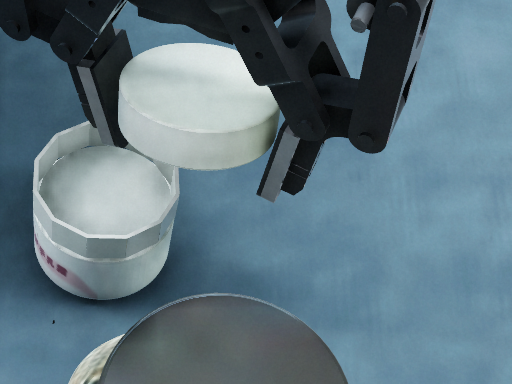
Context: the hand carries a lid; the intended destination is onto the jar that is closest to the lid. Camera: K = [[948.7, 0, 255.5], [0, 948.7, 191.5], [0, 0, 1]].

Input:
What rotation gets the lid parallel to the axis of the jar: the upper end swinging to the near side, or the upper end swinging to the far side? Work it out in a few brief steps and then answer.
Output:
If it were straight, the lid would be seen about 40° from end-on
It's seen about 56° from end-on
Its upper end leans 56 - 40 = 16° to the far side, so its bottom points to the near side
Answer: near side
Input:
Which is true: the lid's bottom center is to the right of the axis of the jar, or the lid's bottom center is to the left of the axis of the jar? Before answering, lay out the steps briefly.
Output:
Bottom at (197, 123), jar at (107, 177)
Gap along the axis ≈ 25.9 mm
Pushed straight on, it lands at (189, 168)
Its miss has a component of 80.3 px right
Scale that way ≈ 2.82 px/mm
Offset = 80.3 / 2.82 = 28.5 mm
Answer: right
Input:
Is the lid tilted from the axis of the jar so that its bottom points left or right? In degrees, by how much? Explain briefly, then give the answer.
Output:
Bottom at (197, 123)
10 mm back along its center line: (200, 98)
If it were straight, that would be at (201, 104)
The difference has a component of 1.6 px left
At about 3.02 px/mm, that's 1.6 / 3.02 = 0.5 mm
Its upper end leans asin(0.5 / 10) = 3° that way, so its bottom points right
Answer: right, 3°
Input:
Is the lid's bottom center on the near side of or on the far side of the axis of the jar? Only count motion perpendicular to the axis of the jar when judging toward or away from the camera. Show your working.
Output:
Bottom at (197, 123), jar at (107, 177)
Gap along the axis ≈ 25.9 mm
Pushed straight on, it lands at (189, 168)
Its miss has a component of 19.6 px to the far side
Scale that way ≈ 2.26 px/mm
Offset = 19.6 / 2.26 = 8.7 mm
Answer: far side
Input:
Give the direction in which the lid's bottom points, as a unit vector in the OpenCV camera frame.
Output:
[-0.12, 0.78, 0.62]
